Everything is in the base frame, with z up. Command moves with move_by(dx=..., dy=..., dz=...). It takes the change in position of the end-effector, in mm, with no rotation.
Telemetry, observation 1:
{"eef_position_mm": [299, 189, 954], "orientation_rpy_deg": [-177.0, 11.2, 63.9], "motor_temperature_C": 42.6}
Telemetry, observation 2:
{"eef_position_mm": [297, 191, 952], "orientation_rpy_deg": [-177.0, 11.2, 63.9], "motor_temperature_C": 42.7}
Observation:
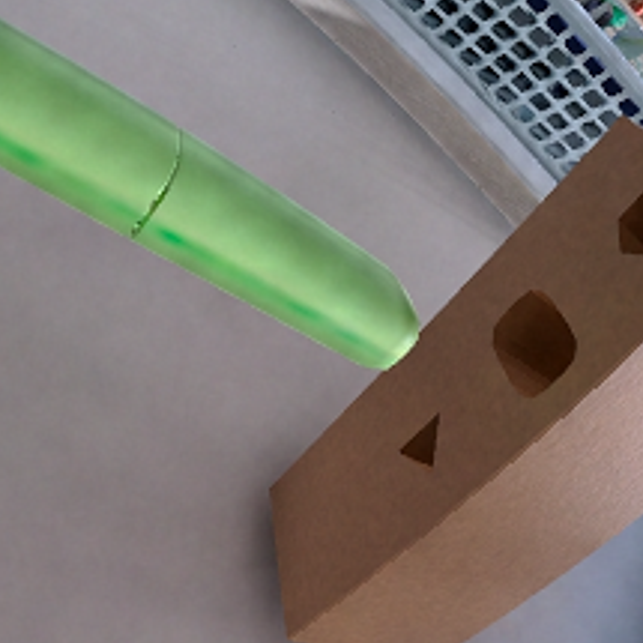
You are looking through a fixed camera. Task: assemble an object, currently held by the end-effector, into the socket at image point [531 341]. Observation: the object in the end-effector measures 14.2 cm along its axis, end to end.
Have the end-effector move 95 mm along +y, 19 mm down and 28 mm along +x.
move_by(dx=28, dy=95, dz=-19)
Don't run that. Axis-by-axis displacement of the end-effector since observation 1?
[-2, 2, -2]
